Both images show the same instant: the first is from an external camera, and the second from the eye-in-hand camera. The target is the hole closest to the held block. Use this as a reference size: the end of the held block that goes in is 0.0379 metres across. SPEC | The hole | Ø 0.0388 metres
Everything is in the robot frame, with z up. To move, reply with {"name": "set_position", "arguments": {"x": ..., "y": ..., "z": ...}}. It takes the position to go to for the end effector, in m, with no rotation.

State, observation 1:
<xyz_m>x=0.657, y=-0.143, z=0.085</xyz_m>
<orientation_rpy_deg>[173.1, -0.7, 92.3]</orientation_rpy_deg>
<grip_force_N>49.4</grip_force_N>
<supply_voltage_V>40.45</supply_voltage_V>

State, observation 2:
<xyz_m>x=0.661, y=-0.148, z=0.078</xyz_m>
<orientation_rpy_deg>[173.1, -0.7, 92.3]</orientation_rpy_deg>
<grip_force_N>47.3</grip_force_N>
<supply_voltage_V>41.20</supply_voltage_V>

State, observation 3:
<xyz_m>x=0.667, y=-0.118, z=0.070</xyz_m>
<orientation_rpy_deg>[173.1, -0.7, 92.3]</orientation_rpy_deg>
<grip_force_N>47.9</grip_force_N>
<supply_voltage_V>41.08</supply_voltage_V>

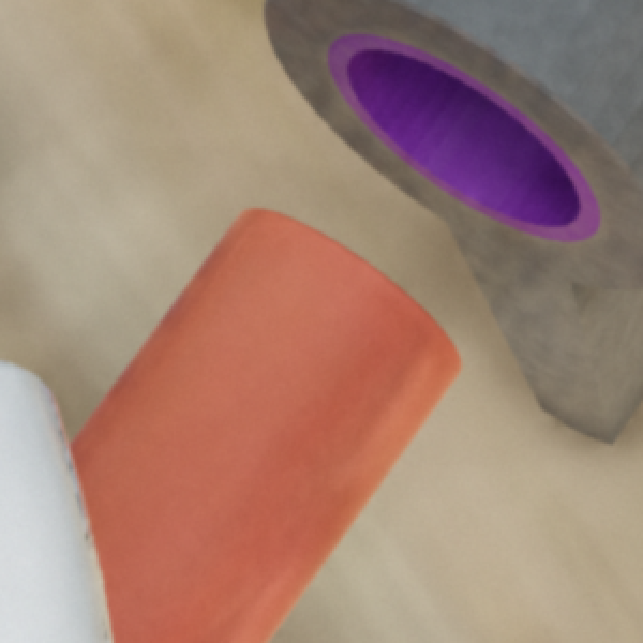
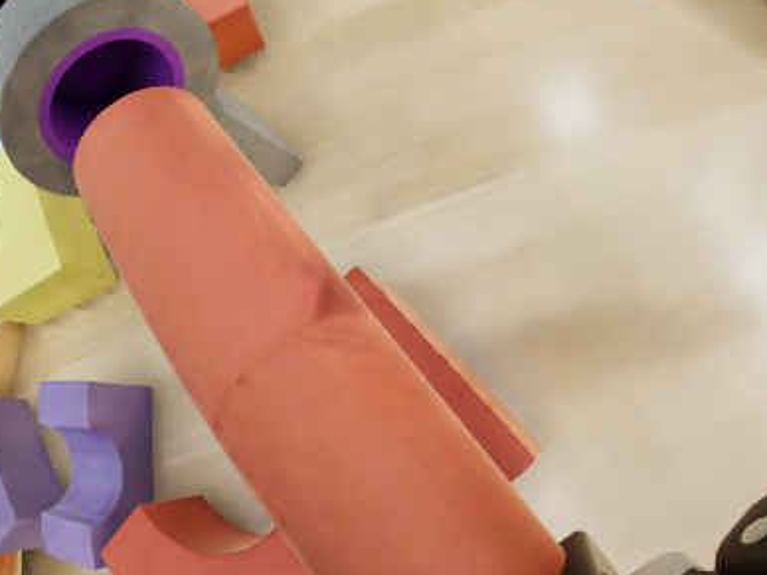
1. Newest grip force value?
47.9 N
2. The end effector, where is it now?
x=0.667, y=-0.118, z=0.070
